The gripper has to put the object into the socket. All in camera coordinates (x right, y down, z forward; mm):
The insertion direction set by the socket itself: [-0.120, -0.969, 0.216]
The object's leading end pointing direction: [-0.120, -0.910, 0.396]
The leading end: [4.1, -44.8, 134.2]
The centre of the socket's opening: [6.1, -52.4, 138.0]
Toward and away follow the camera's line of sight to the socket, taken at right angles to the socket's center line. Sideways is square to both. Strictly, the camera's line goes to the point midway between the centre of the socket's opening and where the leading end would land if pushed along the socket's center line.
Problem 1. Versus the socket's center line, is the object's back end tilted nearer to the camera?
yes
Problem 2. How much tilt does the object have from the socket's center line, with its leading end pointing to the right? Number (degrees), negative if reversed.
-1.4
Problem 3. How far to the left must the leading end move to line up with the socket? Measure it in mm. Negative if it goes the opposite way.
-2.7
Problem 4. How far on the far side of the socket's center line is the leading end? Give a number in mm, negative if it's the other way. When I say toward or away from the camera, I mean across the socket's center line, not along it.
-2.4
